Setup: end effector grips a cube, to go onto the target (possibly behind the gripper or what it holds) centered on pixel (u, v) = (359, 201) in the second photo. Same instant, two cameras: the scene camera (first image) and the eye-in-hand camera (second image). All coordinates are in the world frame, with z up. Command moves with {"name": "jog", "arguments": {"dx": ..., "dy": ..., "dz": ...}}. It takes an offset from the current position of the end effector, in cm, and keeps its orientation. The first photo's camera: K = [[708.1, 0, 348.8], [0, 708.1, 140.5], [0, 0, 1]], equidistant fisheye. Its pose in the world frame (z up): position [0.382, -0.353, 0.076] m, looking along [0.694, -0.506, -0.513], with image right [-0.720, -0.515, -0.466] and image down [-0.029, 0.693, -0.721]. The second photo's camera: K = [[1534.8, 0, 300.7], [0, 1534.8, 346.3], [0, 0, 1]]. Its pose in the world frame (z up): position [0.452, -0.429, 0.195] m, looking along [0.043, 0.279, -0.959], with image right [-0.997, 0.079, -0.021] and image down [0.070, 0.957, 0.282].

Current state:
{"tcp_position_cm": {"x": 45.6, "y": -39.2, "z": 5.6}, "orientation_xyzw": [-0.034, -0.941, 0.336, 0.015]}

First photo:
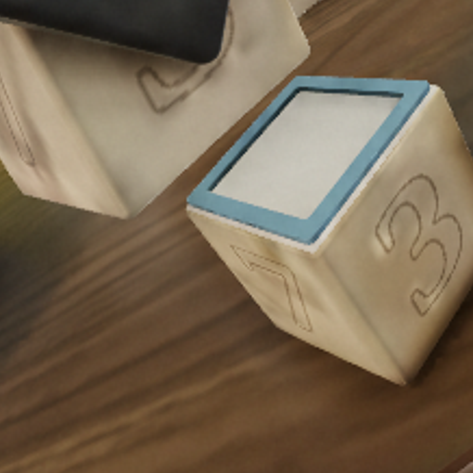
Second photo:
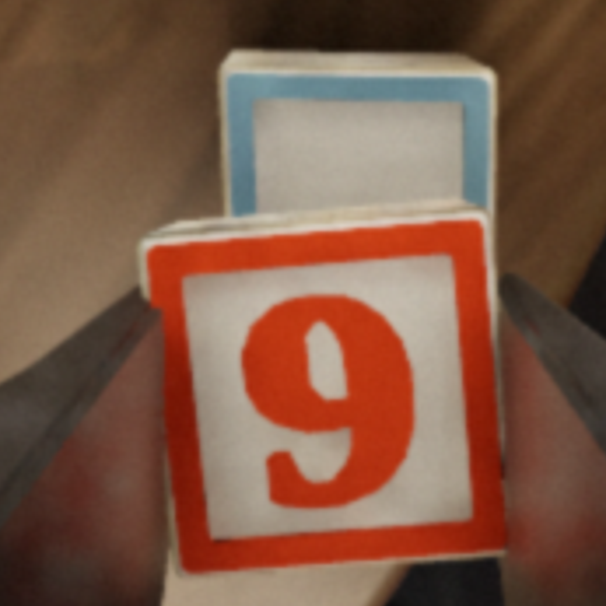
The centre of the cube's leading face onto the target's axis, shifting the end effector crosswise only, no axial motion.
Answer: {"name": "jog", "arguments": {"dx": -0.4, "dy": -1.3, "dz": 0.0}}
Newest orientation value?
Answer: [-0.034, -0.941, 0.336, 0.015]
